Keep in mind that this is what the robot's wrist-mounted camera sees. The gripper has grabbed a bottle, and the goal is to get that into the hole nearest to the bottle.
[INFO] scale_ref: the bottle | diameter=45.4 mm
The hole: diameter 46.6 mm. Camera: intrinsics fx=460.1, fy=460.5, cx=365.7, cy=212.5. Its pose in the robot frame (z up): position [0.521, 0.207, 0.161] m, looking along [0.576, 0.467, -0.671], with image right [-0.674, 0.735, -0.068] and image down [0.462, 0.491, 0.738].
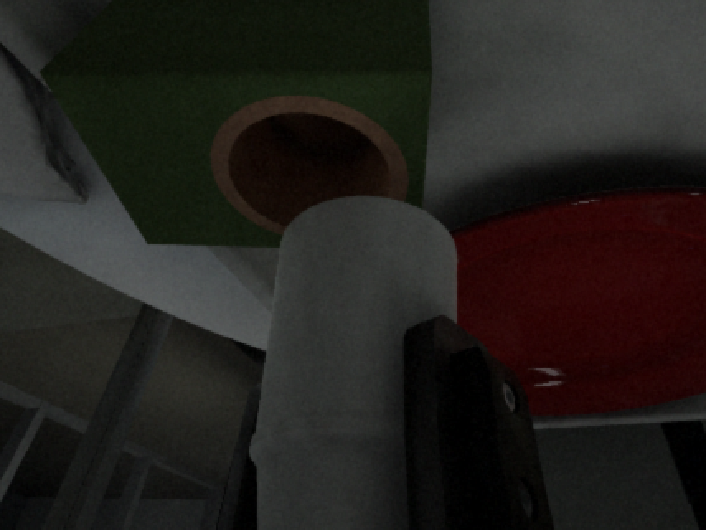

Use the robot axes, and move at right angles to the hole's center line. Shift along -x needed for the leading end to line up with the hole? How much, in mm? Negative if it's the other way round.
-9
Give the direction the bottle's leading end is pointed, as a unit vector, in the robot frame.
[0.01, 0.00, -1.00]
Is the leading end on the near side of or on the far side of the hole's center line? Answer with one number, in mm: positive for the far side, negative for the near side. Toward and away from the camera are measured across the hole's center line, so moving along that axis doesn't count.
+2
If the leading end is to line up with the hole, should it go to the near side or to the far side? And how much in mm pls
Near side, 2 mm
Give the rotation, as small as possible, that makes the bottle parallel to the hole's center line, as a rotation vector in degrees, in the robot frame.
[0, 1, 0]
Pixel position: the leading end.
x=368, y=256
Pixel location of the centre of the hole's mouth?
x=310, y=180
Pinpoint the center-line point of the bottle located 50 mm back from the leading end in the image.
x=354, y=469
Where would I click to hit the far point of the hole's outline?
x=306, y=231
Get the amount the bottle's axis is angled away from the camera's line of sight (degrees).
53 deg
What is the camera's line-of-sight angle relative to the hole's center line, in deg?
45 deg
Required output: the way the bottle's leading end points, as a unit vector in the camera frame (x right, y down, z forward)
[0.06, -0.73, 0.68]
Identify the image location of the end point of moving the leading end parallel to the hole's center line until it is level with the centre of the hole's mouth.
x=373, y=195
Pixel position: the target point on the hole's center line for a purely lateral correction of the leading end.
x=297, y=240
